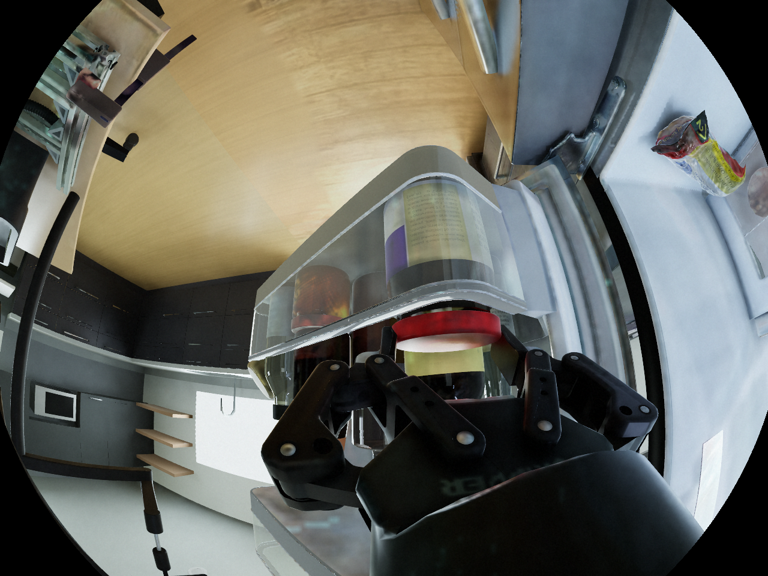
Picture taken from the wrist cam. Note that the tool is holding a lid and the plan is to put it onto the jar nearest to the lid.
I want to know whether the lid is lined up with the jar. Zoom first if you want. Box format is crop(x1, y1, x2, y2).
crop(330, 190, 520, 380)
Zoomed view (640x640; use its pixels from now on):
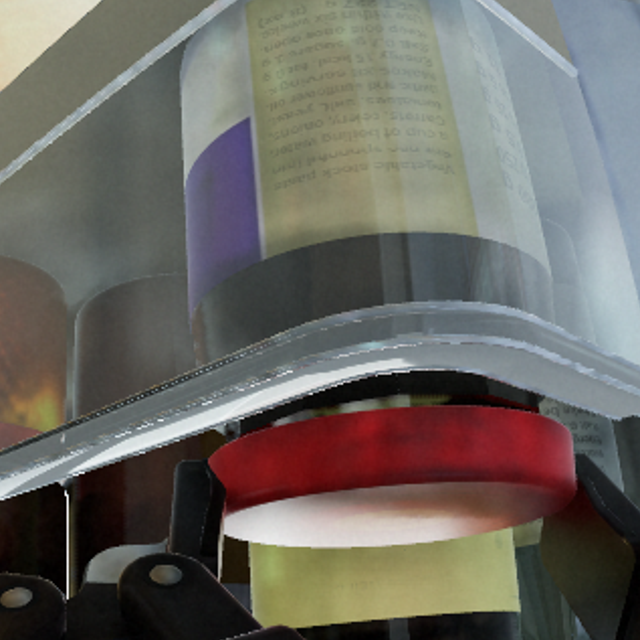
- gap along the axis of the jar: 3.1 mm
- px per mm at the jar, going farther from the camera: 1.4
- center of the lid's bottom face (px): (389, 458)
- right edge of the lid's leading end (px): (569, 441)
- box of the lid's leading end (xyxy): [205, 404, 571, 496]
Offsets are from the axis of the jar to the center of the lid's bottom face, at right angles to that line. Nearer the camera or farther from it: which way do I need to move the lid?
Farther from it.
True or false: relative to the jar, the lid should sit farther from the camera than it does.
True
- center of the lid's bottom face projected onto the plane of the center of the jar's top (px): (387, 441)
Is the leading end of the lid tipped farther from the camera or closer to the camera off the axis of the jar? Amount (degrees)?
0 degrees
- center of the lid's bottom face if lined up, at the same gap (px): (388, 463)
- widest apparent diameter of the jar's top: 317 px
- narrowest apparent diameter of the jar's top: 81 px
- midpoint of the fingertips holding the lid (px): (378, 499)
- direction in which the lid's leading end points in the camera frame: [-0.01, -0.93, 0.37]
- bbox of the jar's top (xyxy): [227, 397, 543, 482]
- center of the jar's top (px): (386, 446)
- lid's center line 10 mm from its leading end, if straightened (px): (394, 515)
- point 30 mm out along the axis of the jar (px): (399, 614)
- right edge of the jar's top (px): (545, 429)
